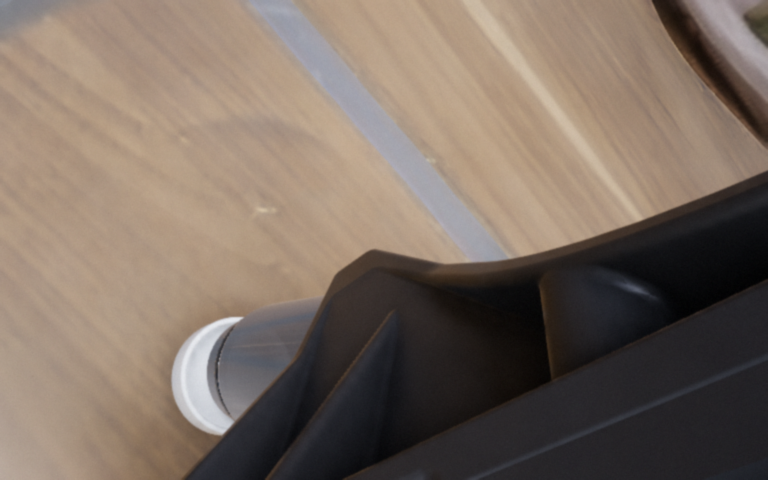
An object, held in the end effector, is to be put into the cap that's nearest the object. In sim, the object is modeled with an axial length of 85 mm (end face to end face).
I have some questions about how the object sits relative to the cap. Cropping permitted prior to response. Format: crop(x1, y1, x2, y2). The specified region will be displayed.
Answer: crop(160, 290, 340, 470)
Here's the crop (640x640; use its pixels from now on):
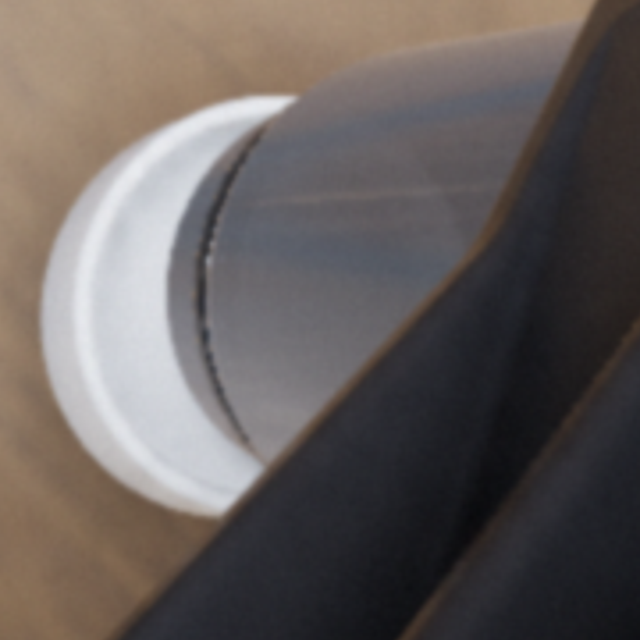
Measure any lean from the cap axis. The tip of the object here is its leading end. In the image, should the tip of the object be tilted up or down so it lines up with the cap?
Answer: down
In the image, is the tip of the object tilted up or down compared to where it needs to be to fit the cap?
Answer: up
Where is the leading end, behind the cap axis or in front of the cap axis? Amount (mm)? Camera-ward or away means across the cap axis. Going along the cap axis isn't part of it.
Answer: behind, 0.3 mm
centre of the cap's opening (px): (283, 300)
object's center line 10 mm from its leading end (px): (401, 285)
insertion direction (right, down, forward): [-0.54, 0.24, 0.81]
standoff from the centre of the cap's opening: 13.2 mm
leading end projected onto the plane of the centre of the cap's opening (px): (286, 298)
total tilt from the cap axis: 6°
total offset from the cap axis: 0.3 mm
